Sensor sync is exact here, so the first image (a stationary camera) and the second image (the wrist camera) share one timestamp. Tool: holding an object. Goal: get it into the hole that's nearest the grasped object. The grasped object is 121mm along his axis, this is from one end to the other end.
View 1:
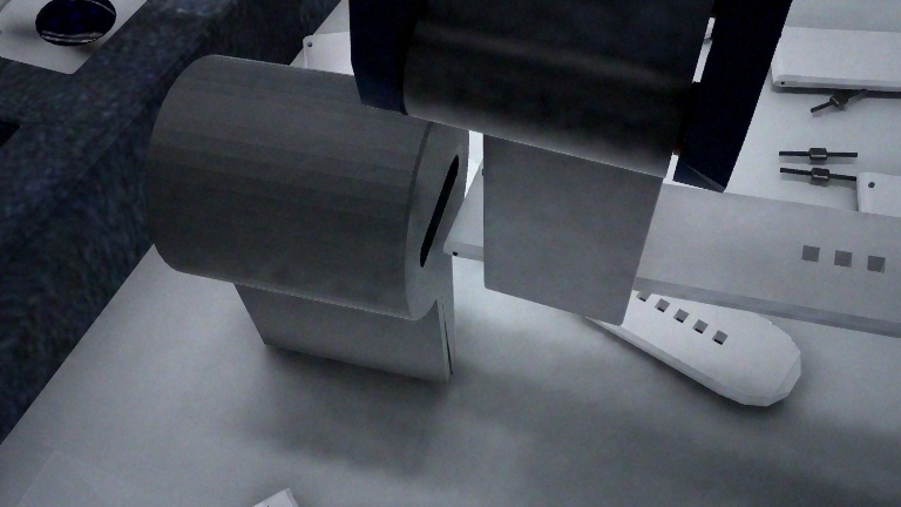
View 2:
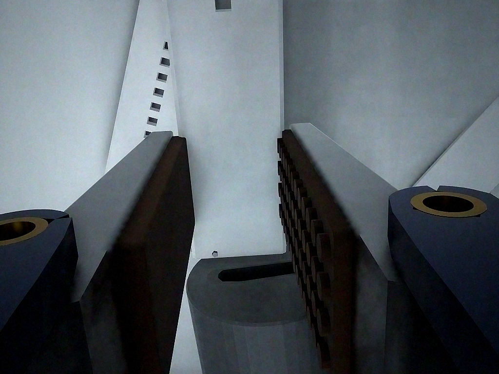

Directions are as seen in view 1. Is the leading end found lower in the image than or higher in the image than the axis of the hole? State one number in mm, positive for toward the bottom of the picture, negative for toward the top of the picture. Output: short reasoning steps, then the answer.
Leading end at [464, 202], hole at [440, 207]
Gap along the axis ≈ 2.3 mm
Pushed straight in, it lands at [451, 200]
Its miss has a component of 8.4 px toward the top of the picture
Scale that way ≈ 6.04 px/mm
Offset = 8.4 / 6.04 = 1.4 mm
Answer: -1.4
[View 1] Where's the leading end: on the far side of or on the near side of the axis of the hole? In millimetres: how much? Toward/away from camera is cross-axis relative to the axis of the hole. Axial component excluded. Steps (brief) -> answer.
View 1: leading end at [464, 202], hole at [440, 207]
View 2: leading end at [239, 254], hole at [268, 271]
Let g be the gap along the axis, d the offset away from view 1's camera, and s the offset downward in view 1
s ≈ -1.4 mm
In view 1 it looks 4.0 mm out along the axis: 0.98 g + 0.22 d = 4.0
In view 2 it looks -6.2 mm across the axis (right is positive): -0.65 d + 0.76 s = -6.2
Solving: g = 2.3 mm, d = 7.9 mm
Answer: Far side, 7.9 mm
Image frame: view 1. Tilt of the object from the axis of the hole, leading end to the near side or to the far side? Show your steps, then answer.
If it were straight, the object would be seen about 79° from end-on
It's seen about 72° from end-on
Its tail end leans 79 - 72 = 7° to the near side, so its leading end points to the far side
Answer: Far side
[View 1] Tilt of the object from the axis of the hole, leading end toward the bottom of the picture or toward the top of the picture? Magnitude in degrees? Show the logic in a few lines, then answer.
Leading end at [464, 202]
50 mm back along its center line: [774, 253]
If it were straight, that would be at [770, 256]
The difference has a component of 3.2 px toward the top of the picture
At about 6.48 px/mm, that's 3.2 / 6.48 = 0.5 mm
Its tail end leans asin(0.5 / 50) = 1° that way, so its leading end points toward the bottom of the picture
Answer: Down, 1 deg
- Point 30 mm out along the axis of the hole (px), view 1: [626, 240]
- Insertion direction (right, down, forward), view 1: [-0.96, -0.18, 0.20]
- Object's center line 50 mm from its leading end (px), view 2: [225, 32]
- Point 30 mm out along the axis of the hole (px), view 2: [252, 143]
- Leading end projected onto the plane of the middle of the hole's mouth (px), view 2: [240, 262]
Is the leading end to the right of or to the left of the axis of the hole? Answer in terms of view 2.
Left
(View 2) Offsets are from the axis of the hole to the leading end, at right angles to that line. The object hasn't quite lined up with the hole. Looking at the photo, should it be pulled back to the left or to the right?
It should be pulled back to the right.
